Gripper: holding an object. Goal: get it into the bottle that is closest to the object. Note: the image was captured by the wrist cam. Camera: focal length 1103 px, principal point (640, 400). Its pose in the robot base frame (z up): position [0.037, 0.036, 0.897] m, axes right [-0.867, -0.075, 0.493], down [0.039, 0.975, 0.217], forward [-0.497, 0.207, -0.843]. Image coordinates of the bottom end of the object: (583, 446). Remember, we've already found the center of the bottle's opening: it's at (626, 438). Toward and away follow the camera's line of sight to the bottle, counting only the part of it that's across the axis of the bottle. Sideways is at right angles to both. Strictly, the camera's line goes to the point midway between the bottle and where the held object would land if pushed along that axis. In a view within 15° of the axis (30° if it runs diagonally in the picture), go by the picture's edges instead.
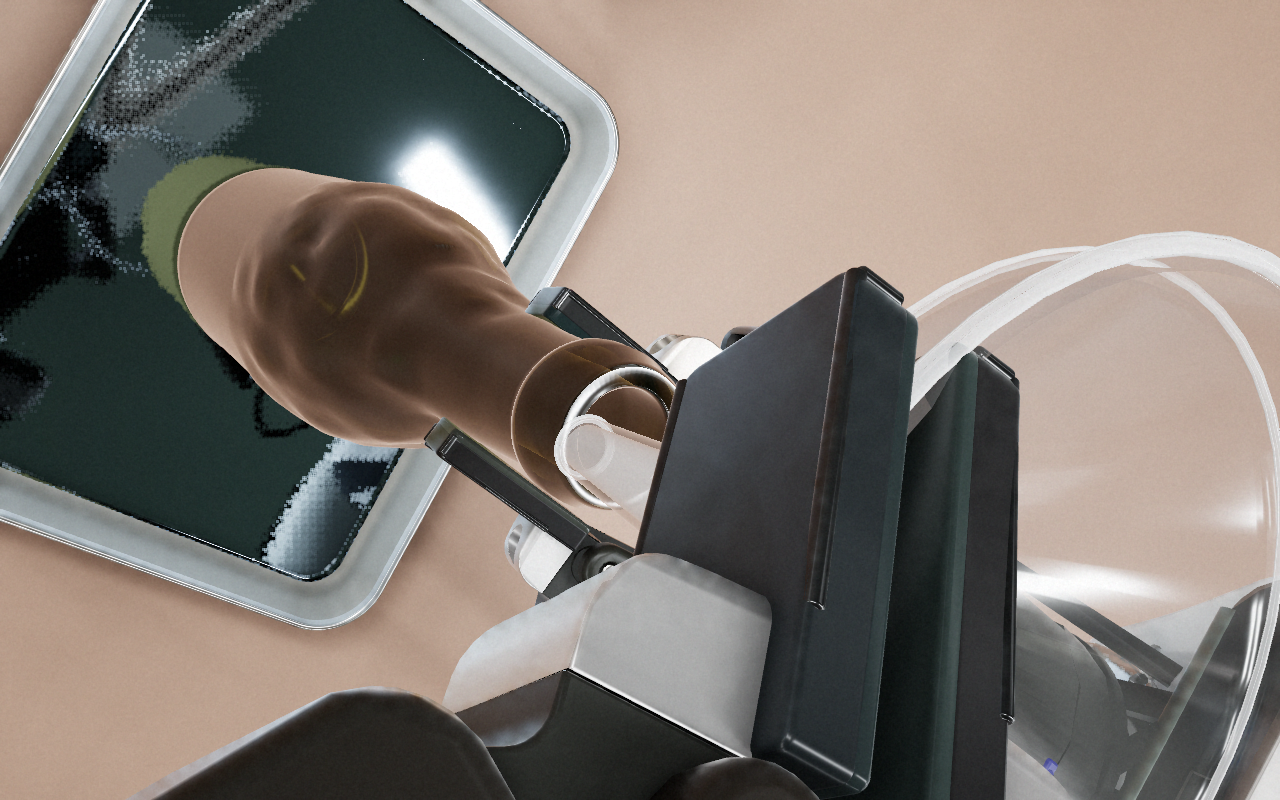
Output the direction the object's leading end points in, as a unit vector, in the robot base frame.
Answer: [0.01, -0.01, -1.00]

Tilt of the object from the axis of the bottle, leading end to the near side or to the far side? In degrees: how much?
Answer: near side, 1°

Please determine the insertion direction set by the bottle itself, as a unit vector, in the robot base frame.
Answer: [0.00, 0.00, -1.00]

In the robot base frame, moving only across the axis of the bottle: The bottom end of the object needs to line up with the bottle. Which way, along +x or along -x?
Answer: -x

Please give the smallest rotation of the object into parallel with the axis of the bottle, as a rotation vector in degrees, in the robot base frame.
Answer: [1, 1, 0]

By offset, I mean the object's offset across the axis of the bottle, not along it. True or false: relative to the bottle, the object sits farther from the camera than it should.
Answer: False

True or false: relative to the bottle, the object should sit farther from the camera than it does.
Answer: True

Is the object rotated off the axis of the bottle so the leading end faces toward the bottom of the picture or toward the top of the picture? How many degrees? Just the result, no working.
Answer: 0°

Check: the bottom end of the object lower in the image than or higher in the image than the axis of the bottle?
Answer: lower

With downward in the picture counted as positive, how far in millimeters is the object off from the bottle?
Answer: +5.0 mm
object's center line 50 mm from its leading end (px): (743, 537)
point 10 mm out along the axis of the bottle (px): (653, 452)
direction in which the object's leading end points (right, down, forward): [-0.50, -0.23, 0.83]
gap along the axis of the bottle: 2.1 mm
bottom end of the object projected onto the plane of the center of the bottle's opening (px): (577, 443)
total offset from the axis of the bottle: 10.2 mm
